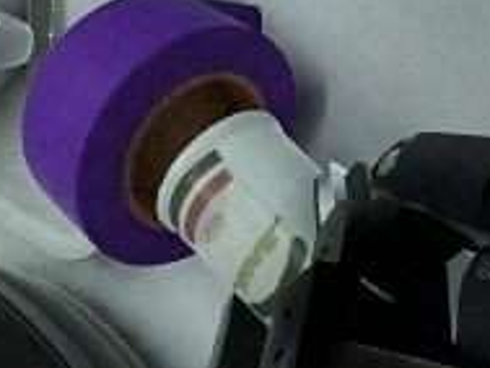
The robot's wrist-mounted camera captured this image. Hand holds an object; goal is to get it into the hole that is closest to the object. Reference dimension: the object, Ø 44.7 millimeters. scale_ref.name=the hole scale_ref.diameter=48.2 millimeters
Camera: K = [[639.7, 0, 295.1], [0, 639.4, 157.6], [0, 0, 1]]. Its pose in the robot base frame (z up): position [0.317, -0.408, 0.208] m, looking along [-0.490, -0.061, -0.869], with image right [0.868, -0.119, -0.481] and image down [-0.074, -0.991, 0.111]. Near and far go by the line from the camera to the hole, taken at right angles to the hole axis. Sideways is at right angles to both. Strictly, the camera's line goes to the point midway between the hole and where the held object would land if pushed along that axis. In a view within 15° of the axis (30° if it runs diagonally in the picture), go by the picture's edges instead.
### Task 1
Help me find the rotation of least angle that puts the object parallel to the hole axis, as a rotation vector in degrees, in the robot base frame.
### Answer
[-5, -4, 11]
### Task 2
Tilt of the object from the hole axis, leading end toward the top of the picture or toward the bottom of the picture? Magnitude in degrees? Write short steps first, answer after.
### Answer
Leading end at (218, 169)
30 mm back along its center line: (285, 238)
If it were straight, that would be at (287, 221)
The difference has a component of 14.5 px toward the bottom of the picture
At about 3.68 px/mm, that's 14.5 / 3.68 = 3.9 mm
Its tail end leans asin(3.9 / 30) = 7° that way, so its leading end points toward the top of the picture
Answer: 7° up
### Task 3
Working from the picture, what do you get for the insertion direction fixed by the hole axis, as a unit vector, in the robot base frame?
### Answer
[-0.84, 0.50, -0.21]
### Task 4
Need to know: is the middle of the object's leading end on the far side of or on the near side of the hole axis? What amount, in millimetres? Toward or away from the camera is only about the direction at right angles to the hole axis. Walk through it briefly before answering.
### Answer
Leading end at (218, 169), hole at (201, 154)
Gap along the axis ≈ 8.5 mm
Pushed straight in, it lands at (201, 156)
Its miss has a component of 1.6 px to the far side
Scale that way ≈ 2.19 px/mm
Offset = 1.6 / 2.19 = 0.7 mm
Answer: 0.7 mm to the far side
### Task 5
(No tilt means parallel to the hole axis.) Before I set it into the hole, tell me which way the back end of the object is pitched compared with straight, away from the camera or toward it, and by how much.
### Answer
Away from the camera by 11°
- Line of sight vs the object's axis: 62°
